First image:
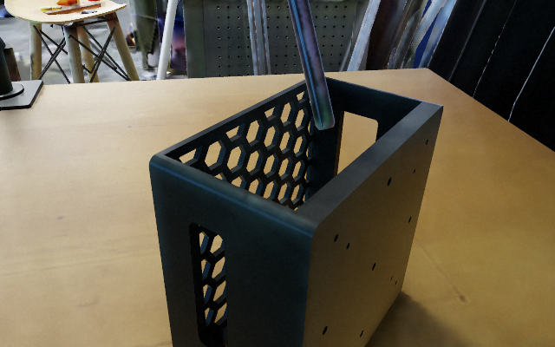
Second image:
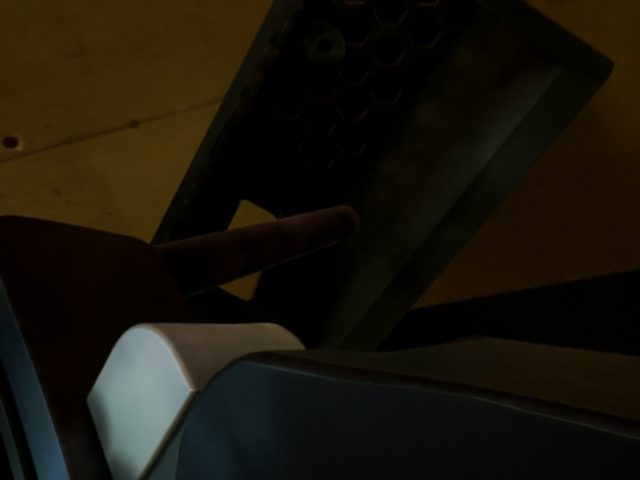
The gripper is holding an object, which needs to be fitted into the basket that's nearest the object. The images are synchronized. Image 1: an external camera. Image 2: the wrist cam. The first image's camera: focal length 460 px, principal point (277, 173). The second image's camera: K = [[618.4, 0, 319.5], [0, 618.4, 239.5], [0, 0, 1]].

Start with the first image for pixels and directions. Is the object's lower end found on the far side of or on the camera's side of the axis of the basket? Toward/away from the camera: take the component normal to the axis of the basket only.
Camera's side

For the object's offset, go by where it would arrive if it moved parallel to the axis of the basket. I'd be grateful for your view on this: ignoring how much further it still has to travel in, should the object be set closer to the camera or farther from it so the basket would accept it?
farther

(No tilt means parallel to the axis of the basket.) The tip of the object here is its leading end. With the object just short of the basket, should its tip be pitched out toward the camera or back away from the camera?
Back away from the camera

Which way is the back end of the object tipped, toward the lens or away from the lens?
Away from the lens

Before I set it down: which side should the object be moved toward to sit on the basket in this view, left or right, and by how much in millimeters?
Left, 7.5 millimeters

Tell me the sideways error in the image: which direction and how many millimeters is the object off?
Right, 7.5 mm

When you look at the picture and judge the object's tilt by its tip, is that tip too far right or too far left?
The tip is too far right.
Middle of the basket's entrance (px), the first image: (310, 125)
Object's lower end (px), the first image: (326, 128)
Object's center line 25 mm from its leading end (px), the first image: (314, 73)
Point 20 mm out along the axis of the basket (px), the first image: (313, 84)
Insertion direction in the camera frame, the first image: [-0.03, 0.86, 0.52]
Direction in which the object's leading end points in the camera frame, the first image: [0.23, 0.96, 0.14]
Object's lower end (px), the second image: (346, 221)
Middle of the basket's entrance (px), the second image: (321, 193)
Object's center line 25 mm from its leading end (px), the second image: (311, 232)
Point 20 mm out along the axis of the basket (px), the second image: (313, 229)
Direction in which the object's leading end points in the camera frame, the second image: [0.38, -0.13, 0.92]
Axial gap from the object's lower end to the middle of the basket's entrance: 0.21 cm
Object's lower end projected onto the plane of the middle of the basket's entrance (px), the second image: (347, 218)
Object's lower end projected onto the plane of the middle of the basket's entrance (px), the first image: (325, 132)

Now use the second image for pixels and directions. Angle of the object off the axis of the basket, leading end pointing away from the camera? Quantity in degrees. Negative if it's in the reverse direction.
+19
